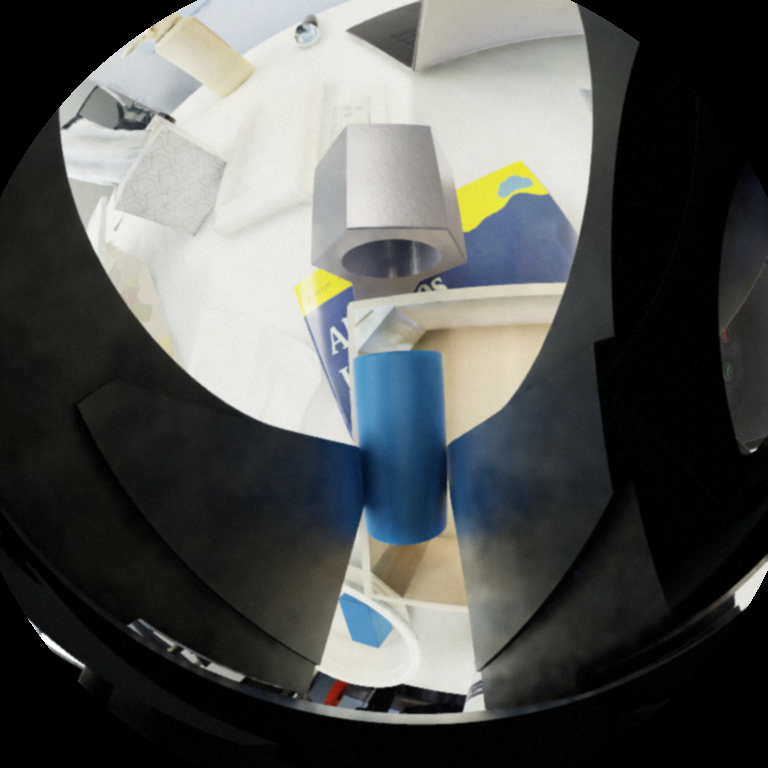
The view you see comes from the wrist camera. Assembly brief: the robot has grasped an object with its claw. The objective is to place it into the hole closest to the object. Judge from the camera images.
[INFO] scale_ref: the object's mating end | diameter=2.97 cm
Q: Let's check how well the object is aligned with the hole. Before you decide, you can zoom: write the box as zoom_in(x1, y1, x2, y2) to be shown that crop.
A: zoom_in(180, 160, 620, 600)
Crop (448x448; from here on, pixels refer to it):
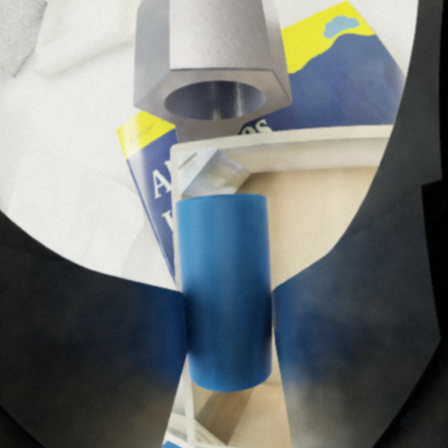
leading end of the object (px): (221, 198)
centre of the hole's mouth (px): (215, 103)
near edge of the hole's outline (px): (213, 80)
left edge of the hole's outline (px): (164, 107)
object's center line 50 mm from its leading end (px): (229, 347)
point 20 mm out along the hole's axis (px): (218, 161)
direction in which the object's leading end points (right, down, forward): [-0.06, -1.00, -0.02]

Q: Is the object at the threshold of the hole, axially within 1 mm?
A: no
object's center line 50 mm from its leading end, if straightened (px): (227, 346)
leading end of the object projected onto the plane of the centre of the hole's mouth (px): (215, 105)

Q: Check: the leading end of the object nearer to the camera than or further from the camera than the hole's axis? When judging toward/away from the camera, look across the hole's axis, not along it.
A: further
